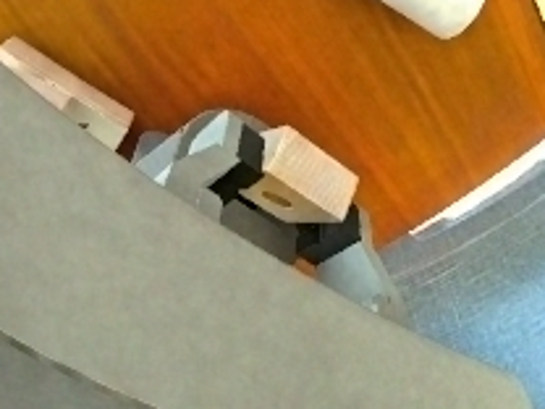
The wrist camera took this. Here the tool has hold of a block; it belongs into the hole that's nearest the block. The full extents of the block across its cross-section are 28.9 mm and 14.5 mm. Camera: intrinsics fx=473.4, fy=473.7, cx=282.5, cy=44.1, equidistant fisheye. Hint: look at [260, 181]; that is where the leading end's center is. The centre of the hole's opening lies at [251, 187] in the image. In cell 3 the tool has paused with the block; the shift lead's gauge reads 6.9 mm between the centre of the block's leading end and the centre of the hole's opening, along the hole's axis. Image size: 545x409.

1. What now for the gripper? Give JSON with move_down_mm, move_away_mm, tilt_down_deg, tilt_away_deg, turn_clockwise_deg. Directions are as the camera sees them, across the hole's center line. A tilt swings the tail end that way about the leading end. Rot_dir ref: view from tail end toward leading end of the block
{"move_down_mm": 0.4, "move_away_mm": 2.1, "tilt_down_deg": -12, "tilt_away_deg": 17, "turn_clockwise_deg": 1}
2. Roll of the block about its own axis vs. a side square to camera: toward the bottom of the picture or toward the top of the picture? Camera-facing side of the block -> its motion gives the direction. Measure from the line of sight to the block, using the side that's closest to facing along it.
up
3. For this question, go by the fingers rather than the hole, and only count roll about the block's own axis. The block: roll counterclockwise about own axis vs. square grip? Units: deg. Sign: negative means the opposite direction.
1
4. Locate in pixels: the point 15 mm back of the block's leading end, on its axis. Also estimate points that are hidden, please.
[286, 178]
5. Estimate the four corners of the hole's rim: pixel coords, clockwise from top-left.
[222, 146], [287, 192], [279, 227], [210, 181]
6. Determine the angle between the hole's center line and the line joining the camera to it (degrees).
45
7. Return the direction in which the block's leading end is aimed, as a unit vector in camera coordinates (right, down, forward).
[-0.56, 0.29, 0.78]
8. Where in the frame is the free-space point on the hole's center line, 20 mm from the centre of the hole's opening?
[292, 165]
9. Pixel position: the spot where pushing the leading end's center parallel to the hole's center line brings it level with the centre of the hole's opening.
[246, 188]
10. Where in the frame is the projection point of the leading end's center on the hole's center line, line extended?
[264, 180]
